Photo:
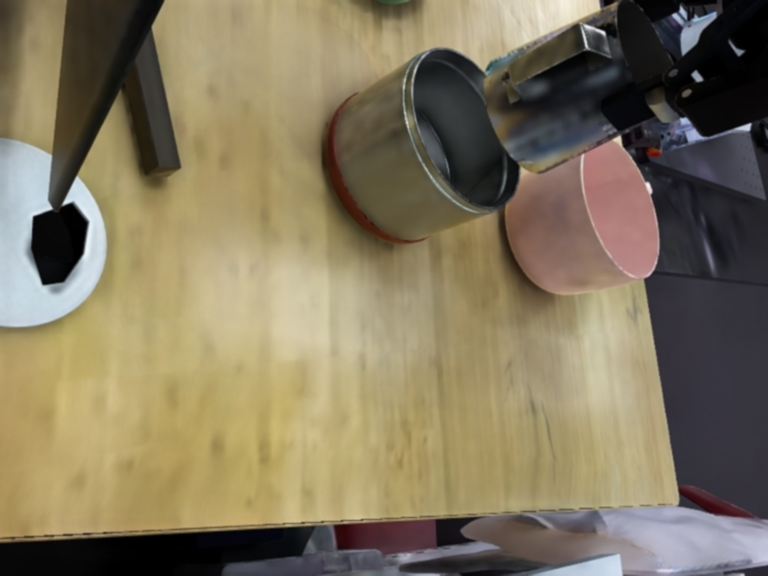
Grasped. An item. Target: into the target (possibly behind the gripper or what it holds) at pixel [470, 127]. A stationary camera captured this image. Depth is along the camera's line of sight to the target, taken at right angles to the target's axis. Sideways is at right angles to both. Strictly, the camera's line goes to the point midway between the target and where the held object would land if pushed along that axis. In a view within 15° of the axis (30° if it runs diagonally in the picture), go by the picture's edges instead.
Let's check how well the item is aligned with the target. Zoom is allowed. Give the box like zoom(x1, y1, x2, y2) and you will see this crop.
zoom(360, 0, 690, 330)
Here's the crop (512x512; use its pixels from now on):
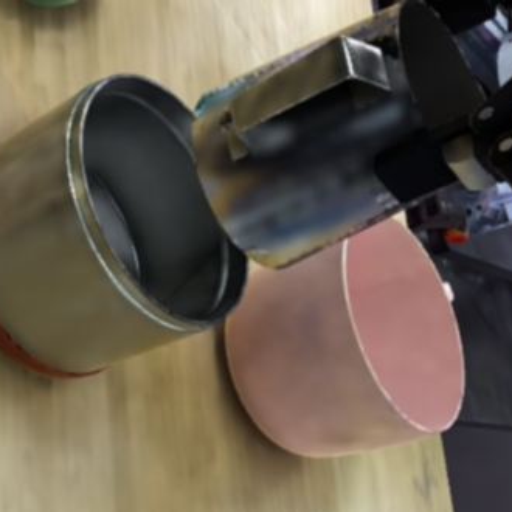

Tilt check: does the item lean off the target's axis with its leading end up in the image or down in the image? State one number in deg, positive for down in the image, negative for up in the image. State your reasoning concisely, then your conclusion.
Leading end at (249, 178)
50 mm back along its center line: (357, 127)
If it were straight, that would be at (356, 126)
The difference has a component of 1.1 px down in the image
At about 2.62 px/mm, that's 1.1 / 2.62 = 0.4 mm
Its back end leans asin(0.4 / 50) = 0° that way
So: 0

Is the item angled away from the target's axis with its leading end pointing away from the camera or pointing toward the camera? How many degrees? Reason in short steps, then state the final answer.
If it were straight, the item would be seen about 62° from end-on
It's seen about 63° from end-on
Its back end leans 63 - 62 = 1° away from the camera, so its leading end points toward the camera
So: 1 degree toward

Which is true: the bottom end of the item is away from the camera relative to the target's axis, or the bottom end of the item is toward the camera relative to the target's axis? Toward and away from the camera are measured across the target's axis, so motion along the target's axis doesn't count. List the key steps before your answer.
Leading end at (249, 178), target at (171, 198)
Gap along the axis ≈ 32.8 mm
Pushed straight in, it lands at (187, 209)
Its miss has a component of 10.4 px away from the camera
Scale that way ≈ 1.23 px/mm
Offset = 10.4 / 1.23 = 8.5 mm
So: Away

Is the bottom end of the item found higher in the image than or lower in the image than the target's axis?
Lower

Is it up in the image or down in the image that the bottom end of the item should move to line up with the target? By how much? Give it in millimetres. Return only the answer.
7.2 mm up
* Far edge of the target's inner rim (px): (228, 170)
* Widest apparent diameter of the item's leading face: 194 px
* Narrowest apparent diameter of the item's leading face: 91 px
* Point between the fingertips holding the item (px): (372, 115)
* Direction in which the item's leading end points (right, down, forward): [-0.71, 0.24, 0.66]
